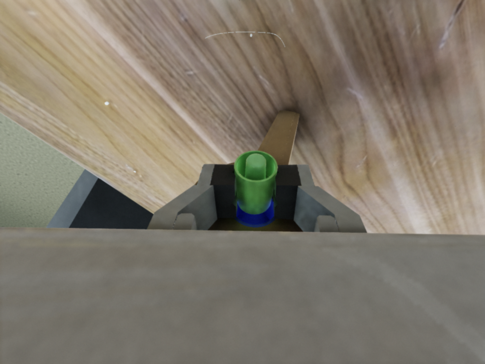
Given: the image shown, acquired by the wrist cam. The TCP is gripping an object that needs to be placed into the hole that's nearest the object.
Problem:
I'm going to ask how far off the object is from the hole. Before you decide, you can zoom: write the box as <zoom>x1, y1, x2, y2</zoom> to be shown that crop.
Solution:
<zoom>180, 140, 300, 260</zoom>
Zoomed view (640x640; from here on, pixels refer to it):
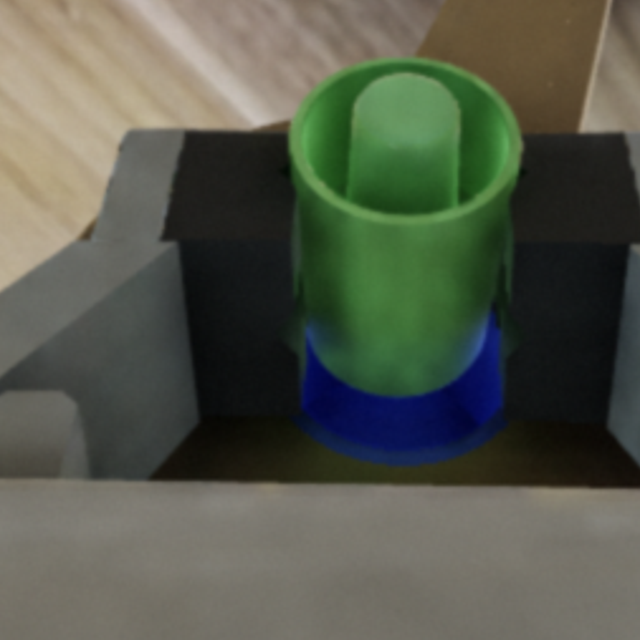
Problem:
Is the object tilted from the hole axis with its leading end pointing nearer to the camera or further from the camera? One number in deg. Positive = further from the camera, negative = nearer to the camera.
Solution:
5
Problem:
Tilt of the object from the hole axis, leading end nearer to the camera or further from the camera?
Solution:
Further
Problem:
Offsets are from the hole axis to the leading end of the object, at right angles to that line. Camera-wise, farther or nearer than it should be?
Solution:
Farther
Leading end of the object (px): [395, 322]
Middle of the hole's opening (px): [397, 354]
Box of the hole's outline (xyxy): [281, 269, 513, 450]
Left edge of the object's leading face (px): [305, 315]
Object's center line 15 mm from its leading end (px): [401, 212]
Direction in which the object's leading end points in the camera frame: [0.00, 0.64, 0.77]
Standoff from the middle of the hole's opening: 1 mm
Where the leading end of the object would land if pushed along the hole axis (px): [394, 332]
